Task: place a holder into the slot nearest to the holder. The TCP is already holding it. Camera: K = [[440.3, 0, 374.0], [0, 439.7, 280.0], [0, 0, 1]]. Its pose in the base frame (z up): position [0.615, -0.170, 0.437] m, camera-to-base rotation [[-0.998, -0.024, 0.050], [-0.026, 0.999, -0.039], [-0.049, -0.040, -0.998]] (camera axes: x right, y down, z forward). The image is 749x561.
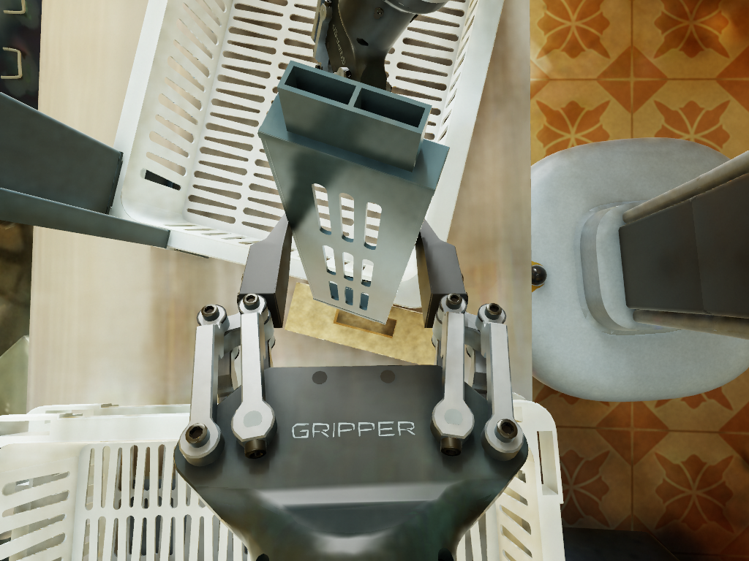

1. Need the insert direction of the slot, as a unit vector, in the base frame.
[0.00, 0.00, -1.00]
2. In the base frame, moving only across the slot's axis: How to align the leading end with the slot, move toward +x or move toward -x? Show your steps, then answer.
Move to the right ≈ 4.3 mm, along [-1.00, -0.03, 0.00]
Move toward the bottom of the picture ≈ 14.1 mm, along [-0.03, 1.00, 0.00]
x: 4.3 × -1.0 + 14.1 × -0.03 = -4.7 mm
Final answer: -x
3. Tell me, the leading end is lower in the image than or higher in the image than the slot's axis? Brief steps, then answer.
Leading end at (352, 307), slot at (364, 321)
Gap along the axis ≈ 69.2 mm
Pushed straight in, it lands at (360, 306)
Its miss has a component of 15.5 px toward the top of the picture
Scale that way ≈ 1.1 px/mm
Offset = 15.5 / 1.1 = 14.1 mm
Final answer: higher
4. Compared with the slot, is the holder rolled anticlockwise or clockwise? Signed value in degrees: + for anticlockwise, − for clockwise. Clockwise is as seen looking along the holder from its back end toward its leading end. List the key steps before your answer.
Across its leading end, its midline runs from (328, 299) to (376, 316)
Matched to the slot, that would run from (328, 301) to (377, 314)
So it's rolled about 5° clockwise
Final answer: -5
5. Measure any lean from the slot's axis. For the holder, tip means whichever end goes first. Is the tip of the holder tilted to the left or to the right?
The tip is tilted to the left.
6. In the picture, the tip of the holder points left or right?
left
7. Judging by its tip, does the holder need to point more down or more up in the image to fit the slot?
up
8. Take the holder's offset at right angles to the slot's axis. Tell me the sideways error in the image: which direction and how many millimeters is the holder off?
Left, 4.3 mm
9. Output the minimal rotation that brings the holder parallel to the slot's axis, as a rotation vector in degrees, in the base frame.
[-15, 5, 0]
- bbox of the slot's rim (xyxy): [333, 305, 397, 338]
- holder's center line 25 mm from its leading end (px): (352, 299)
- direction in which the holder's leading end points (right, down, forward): [-0.05, 0.29, 0.96]
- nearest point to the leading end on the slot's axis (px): (358, 326)
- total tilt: 16°
